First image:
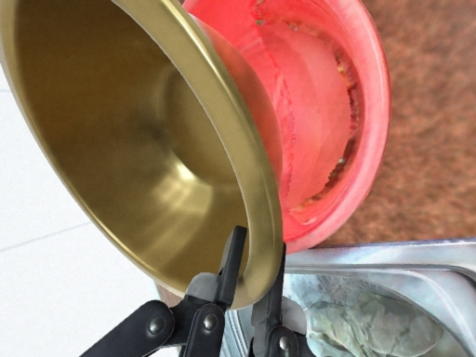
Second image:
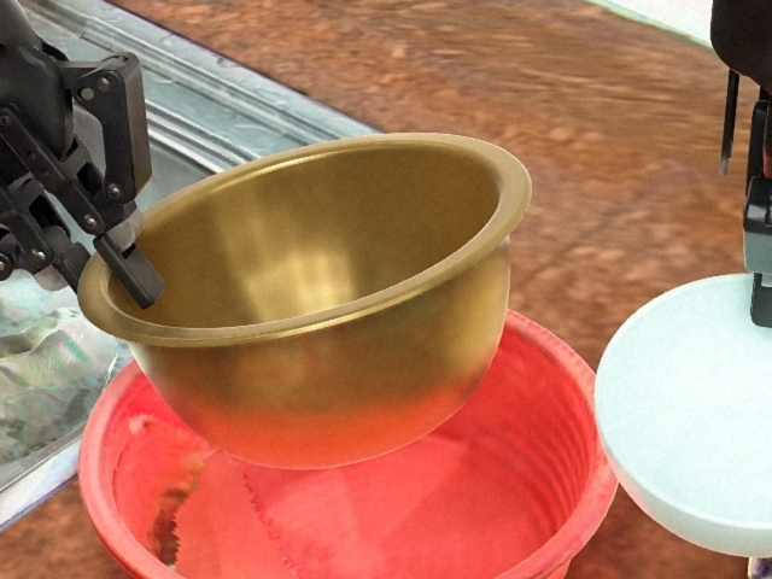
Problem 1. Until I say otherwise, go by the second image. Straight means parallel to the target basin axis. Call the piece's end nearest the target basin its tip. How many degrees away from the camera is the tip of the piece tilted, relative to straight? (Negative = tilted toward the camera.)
-13.1°
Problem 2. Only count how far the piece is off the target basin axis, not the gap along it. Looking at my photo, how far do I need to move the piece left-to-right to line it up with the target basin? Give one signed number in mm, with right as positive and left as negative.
-1.5 mm
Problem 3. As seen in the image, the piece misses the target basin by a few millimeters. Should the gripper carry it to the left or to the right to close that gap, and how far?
To the left, 1.5 mm
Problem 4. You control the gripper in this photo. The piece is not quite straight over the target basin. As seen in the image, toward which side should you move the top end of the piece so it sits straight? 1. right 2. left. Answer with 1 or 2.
1
